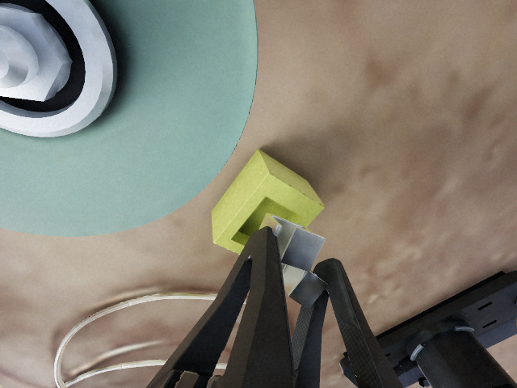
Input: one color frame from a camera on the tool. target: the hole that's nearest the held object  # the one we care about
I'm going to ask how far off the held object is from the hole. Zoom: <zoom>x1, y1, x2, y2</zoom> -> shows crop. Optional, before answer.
<zoom>170, 150, 340, 320</zoom>
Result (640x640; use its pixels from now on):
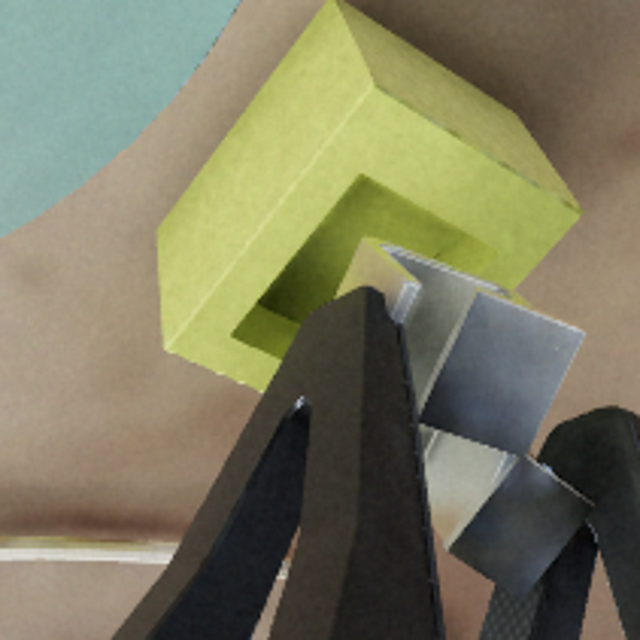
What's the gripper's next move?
Tilt the held object's back end 12 deg left and 11 deg to the far side, pivoting on its leading end. Turn it 8 deg clockwise, as seen from its back end. Shift the held object 0.6 mm to the far side. Then push it straight in.
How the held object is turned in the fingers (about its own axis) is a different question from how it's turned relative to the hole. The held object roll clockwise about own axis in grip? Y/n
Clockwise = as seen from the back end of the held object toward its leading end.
No
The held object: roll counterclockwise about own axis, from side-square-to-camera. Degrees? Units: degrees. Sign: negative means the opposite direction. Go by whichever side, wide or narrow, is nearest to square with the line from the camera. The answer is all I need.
28
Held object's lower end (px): (386, 364)
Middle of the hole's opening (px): (364, 293)
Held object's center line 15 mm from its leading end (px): (430, 417)
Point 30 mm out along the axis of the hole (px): (412, 438)
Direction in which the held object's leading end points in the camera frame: [-0.32, -0.26, 0.91]
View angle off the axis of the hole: 39 deg
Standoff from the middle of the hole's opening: 16.5 mm
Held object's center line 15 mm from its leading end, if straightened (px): (412, 444)
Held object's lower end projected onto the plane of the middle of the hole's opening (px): (362, 291)
